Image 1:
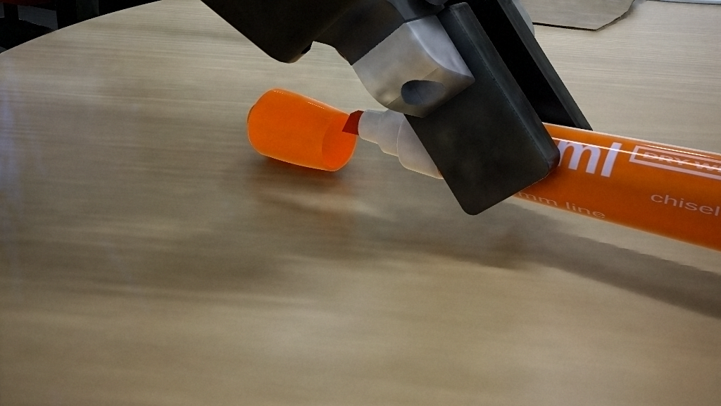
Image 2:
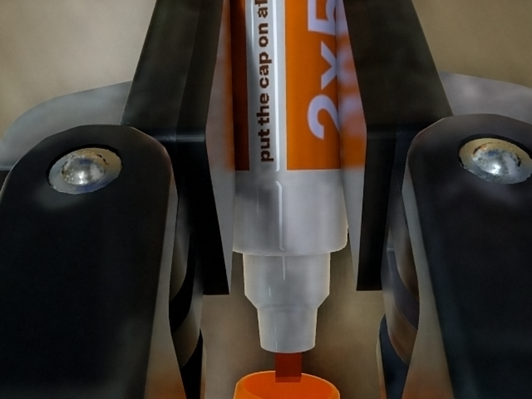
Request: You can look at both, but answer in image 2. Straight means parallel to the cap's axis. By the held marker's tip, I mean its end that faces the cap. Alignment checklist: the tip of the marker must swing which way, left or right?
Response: left
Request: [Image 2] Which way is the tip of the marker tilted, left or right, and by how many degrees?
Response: Right, 5 degrees
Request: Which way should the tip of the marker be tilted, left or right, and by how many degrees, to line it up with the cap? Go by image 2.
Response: Left, 5 degrees
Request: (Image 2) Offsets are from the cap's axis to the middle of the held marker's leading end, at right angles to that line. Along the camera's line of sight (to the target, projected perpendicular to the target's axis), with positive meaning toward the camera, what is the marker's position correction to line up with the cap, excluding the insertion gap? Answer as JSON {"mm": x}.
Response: {"mm": -5.2}
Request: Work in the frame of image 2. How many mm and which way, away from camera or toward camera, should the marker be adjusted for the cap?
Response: 5.2 mm away from the camera.
